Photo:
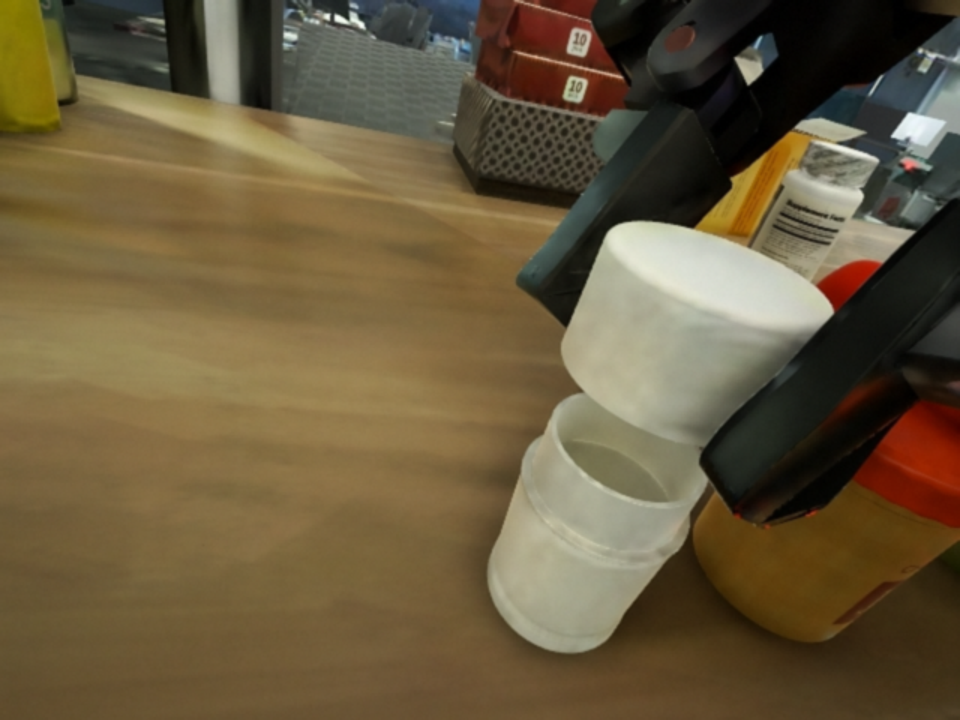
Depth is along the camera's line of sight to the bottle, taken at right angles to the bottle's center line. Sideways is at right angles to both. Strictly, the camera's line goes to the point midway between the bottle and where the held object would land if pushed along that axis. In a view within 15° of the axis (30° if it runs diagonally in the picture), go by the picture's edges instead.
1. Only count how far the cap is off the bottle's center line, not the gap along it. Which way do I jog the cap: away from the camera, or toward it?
away
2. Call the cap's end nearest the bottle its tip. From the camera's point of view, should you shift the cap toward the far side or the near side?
The far side
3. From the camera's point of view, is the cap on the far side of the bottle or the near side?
The near side
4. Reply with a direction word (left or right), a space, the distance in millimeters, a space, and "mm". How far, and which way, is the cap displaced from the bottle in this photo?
left 0.6 mm
